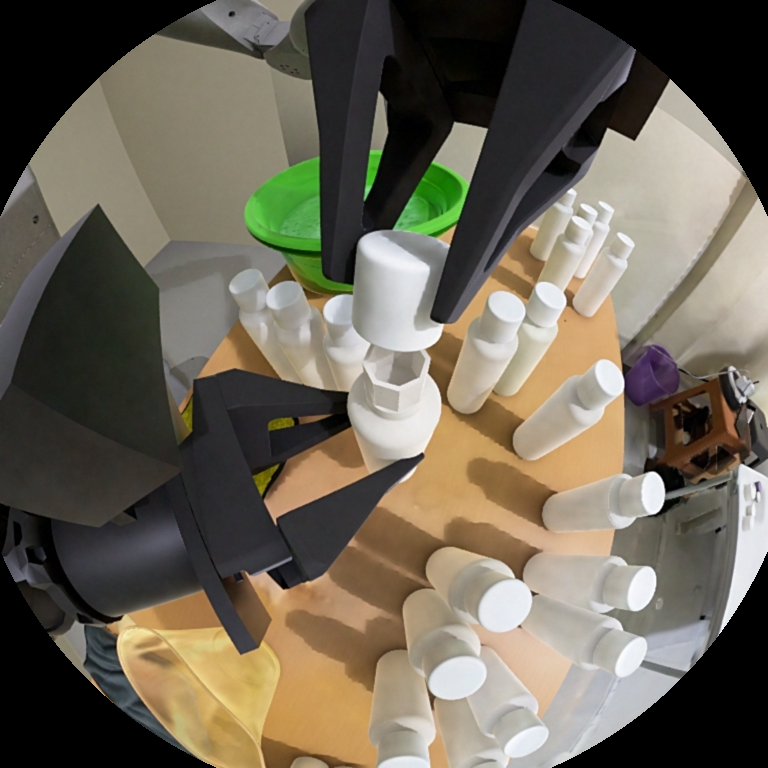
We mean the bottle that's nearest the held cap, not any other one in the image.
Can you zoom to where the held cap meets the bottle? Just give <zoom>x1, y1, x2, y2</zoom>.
<zoom>240, 190, 500, 450</zoom>
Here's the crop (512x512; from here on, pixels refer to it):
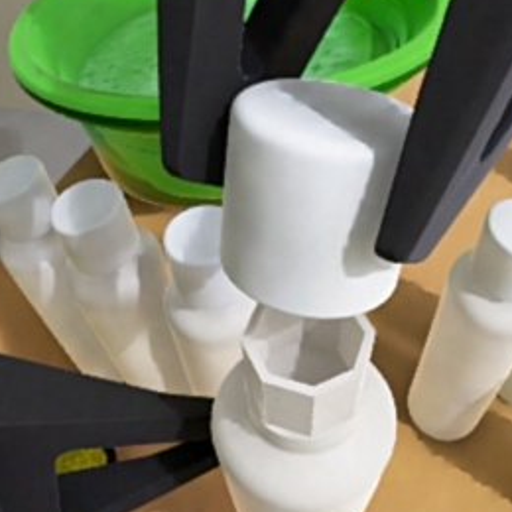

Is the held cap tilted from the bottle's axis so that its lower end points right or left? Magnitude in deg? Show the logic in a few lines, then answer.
Lower end at (308, 260)
20 mm back along its center line: (332, 129)
If it were straight, that would be at (311, 149)
The difference has a component of 21.0 px right
At about 8.55 px/mm, that's 21.0 / 8.55 = 2.5 mm
Its upper end leans asin(2.5 / 20) = 7° that way, so its lower end points left
Final answer: 7 deg left

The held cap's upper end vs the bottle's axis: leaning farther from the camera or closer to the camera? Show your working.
Lower end at (308, 260)
20 mm back along its center line: (332, 129)
If it were straight, that would be at (311, 149)
The difference has a component of 25.6 px farther from the camera
At about 5.07 px/mm, that's 25.6 / 5.07 = 5.0 mm
Its upper end leans asin(5.0 / 20) = 14° that way, so its lower end points closer to the camera
Final answer: farther

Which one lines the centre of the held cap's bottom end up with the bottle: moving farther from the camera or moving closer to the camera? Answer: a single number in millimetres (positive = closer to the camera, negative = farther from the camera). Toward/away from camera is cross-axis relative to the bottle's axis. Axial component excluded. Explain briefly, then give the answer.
Lower end at (308, 260), bottle at (307, 335)
Gap along the axis ≈ 9.4 mm
Pushed straight on, it lands at (307, 299)
Its miss has a component of 35.3 px farther from the camera
Scale that way ≈ 5.46 px/mm
Offset = 35.3 / 5.46 = 6.5 mm
Final answer: +6.5

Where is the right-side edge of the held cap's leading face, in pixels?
(395, 272)

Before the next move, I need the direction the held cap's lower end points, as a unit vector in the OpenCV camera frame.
[-0.12, 0.67, 0.74]

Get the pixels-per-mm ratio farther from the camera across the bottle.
5.7

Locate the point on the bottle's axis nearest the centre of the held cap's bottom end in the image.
(308, 297)
